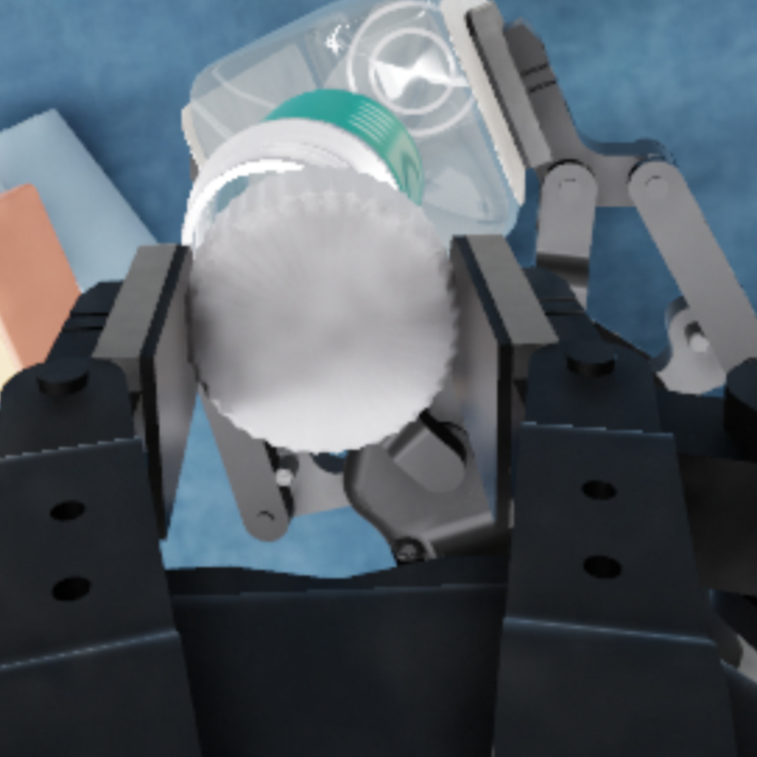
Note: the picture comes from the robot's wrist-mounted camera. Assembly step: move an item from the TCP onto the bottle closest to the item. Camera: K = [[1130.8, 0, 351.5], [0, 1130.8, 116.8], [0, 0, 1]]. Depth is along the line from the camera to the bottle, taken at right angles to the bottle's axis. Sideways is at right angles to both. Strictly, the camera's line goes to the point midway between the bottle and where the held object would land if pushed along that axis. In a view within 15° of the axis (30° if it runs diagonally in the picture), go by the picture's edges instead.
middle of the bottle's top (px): (275, 256)
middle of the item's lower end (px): (321, 290)
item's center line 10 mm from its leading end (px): (322, 317)
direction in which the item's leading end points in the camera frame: [-0.03, -0.20, 0.98]
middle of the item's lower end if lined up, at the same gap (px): (253, 288)
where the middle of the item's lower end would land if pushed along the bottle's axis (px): (339, 257)

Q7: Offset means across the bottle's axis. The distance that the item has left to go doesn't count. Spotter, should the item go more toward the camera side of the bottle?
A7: No

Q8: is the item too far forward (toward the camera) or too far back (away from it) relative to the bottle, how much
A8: too far forward, 5.3 mm

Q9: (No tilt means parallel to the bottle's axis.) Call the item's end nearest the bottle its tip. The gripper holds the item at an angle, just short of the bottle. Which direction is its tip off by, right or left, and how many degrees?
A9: Left, 9.6 degrees

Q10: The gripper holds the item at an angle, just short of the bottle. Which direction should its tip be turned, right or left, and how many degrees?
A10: Right, 9.6 degrees
